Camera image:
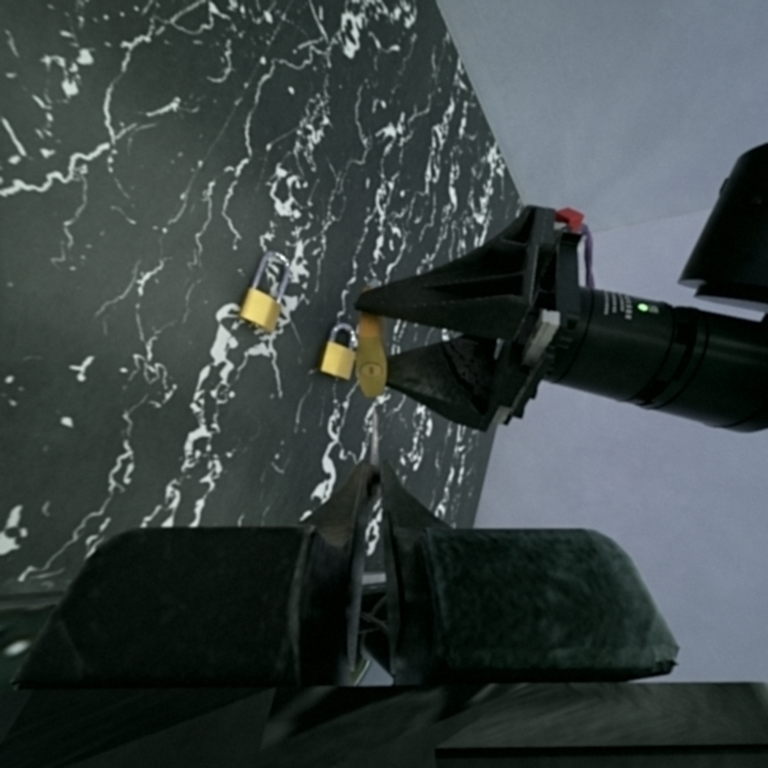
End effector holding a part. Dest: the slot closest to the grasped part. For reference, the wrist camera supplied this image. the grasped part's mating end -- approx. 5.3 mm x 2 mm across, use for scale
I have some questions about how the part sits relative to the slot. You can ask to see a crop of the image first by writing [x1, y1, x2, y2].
[290, 320, 470, 500]
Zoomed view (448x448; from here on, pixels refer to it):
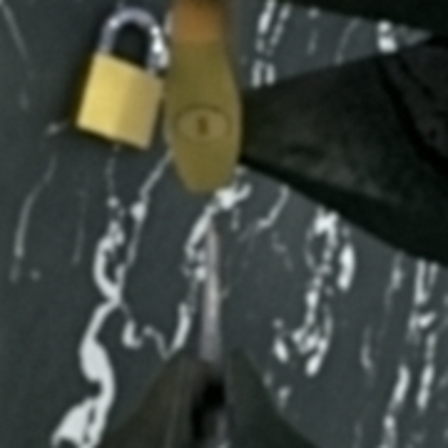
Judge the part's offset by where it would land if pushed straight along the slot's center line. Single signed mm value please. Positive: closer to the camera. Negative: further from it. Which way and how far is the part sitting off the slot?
3.5
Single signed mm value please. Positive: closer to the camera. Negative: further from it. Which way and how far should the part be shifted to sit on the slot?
-3.5
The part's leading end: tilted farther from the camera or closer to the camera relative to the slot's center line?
closer
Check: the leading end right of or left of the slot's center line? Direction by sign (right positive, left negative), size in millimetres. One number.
2.6
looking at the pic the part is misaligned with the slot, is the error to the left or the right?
to the right
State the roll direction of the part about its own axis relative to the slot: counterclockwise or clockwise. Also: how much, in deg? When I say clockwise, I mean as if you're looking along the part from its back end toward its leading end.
Can't tell exactly from this view: probably between 3° clockwise and 33° counterclockwise. I'd look again from closer, or from another side.
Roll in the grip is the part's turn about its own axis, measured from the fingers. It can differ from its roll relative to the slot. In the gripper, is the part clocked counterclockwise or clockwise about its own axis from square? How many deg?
Unclear from this view: probably between 9° clockwise and 27° counterclockwise. A closer look or another angle would help.
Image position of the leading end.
(212, 221)
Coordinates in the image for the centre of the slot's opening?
(202, 125)
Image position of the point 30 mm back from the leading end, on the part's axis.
(209, 388)
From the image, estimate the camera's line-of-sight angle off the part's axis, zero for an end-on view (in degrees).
78°
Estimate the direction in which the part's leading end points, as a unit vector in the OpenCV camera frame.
[0.01, -0.96, 0.28]
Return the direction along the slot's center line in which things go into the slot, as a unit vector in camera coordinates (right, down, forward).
[0.01, -0.79, 0.62]
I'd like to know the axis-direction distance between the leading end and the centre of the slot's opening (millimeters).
26.4 mm
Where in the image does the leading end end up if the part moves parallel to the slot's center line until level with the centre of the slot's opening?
(215, 115)
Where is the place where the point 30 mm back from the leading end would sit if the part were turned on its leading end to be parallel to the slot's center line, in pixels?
(208, 375)
